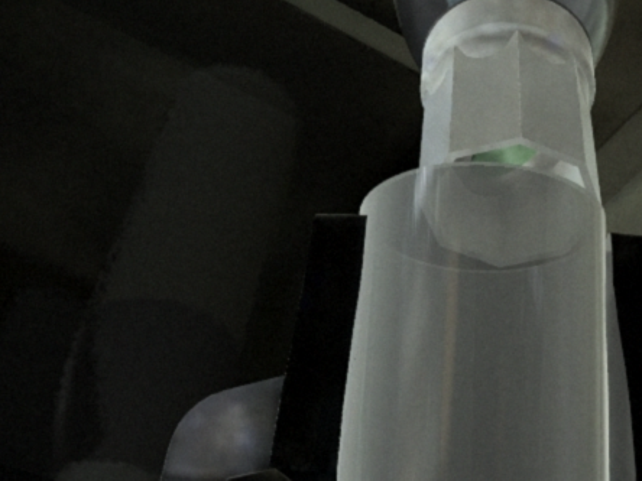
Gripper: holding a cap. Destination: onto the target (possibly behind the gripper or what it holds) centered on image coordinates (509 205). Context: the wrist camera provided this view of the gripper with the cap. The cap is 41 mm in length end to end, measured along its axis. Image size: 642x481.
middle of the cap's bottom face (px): (482, 222)
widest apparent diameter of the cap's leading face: 246 px
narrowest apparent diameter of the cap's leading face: 111 px
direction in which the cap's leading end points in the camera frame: [0.02, -0.81, 0.58]
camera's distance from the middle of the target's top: 16.0 cm
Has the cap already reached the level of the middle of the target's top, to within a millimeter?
no
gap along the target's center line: 12.7 mm
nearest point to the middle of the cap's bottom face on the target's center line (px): (510, 266)
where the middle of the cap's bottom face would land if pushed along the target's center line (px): (483, 162)
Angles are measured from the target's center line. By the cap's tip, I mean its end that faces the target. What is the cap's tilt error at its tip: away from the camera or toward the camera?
The tip is off by 17° toward the camera.
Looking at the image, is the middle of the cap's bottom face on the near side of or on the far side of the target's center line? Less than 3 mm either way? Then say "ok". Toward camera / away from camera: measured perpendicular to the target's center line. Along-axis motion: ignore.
near side
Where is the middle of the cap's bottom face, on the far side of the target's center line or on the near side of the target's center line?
near side
